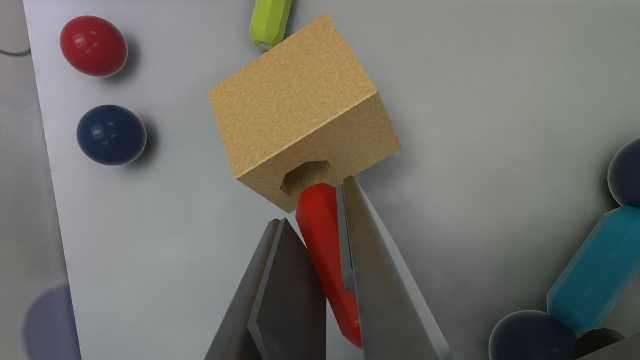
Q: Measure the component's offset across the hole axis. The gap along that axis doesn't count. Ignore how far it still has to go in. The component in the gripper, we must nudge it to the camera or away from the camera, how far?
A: To the camera, 3.9 mm.
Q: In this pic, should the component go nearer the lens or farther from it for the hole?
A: Nearer
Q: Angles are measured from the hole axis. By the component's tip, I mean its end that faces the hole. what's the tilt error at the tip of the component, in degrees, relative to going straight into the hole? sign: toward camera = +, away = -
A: +4°
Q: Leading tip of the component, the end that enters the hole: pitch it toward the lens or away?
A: Away
